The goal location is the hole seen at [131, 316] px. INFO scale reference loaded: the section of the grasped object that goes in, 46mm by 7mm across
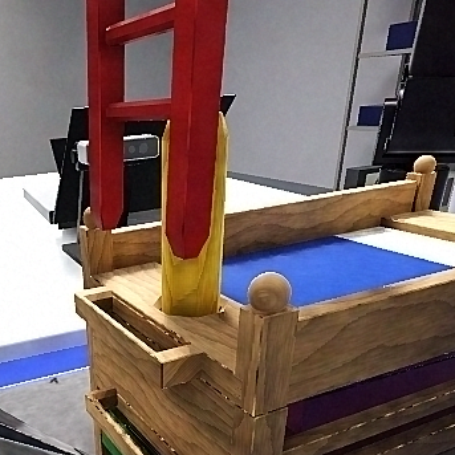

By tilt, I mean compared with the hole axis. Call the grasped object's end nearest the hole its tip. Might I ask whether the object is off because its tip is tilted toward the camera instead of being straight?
Yes
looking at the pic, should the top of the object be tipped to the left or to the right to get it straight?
left
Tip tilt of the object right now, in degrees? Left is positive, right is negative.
+2.6°
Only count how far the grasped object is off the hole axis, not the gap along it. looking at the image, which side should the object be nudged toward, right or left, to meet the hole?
left
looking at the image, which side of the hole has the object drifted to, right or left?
right
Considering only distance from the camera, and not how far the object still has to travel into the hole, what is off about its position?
It is too close to the camera
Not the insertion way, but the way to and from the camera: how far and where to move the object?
18.2 mm farther from the camera
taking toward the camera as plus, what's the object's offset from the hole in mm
+18.2 mm
